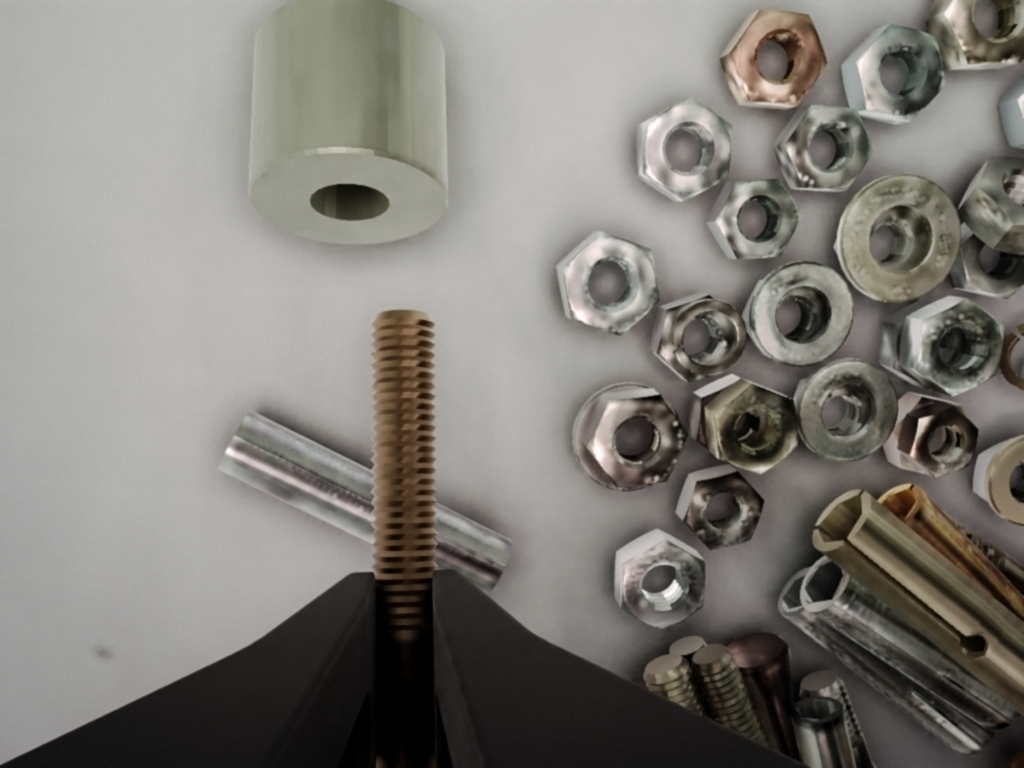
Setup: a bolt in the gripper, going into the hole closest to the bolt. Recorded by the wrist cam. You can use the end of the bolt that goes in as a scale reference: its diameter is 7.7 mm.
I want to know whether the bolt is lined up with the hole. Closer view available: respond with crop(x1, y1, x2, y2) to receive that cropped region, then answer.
crop(100, 110, 560, 570)
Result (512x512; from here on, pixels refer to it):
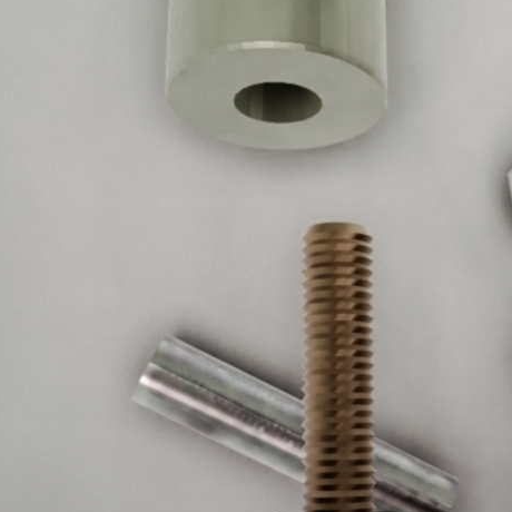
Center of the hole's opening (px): [278, 103]
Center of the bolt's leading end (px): [337, 228]
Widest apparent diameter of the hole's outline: 89 px
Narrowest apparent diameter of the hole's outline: 41 px
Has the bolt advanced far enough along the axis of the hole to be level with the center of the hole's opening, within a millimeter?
No
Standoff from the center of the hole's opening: 16.7 mm
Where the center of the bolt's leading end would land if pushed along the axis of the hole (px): [335, 90]
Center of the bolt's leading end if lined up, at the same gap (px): [277, 238]
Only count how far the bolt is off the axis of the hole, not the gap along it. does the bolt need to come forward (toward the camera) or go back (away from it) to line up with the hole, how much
back, 3.4 mm
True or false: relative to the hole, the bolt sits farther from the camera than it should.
False
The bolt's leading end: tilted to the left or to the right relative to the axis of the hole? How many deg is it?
Left, 0.2°
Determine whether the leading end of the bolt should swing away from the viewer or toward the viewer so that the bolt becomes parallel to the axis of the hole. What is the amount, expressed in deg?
Away, 8.0°
